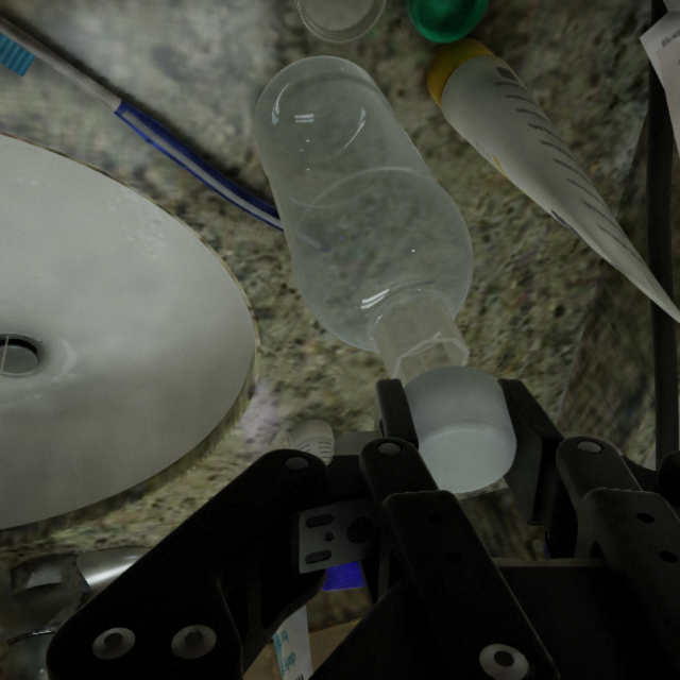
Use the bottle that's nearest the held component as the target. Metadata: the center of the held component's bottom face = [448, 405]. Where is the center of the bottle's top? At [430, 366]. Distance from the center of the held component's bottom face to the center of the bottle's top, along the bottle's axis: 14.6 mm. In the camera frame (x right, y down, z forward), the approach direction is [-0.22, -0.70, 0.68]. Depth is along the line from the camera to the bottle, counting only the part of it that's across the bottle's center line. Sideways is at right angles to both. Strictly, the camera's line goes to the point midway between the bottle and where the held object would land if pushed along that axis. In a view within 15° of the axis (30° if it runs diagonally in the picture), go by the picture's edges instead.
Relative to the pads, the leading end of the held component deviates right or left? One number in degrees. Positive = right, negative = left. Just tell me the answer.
-1
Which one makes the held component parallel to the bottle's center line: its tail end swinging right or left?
right
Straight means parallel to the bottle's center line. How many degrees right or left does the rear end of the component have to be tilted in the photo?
9° right.
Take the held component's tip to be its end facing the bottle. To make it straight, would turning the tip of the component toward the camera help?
Yes
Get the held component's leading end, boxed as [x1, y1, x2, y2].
[394, 365, 503, 440]
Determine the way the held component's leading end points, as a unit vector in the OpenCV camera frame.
[-0.02, -0.64, 0.77]
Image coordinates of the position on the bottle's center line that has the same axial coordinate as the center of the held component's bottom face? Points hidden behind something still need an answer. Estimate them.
[448, 406]
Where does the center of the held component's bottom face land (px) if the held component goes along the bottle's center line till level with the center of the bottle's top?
[431, 365]
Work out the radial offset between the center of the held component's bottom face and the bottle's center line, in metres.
0.0004 m
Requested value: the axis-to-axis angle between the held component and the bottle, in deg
13 degrees
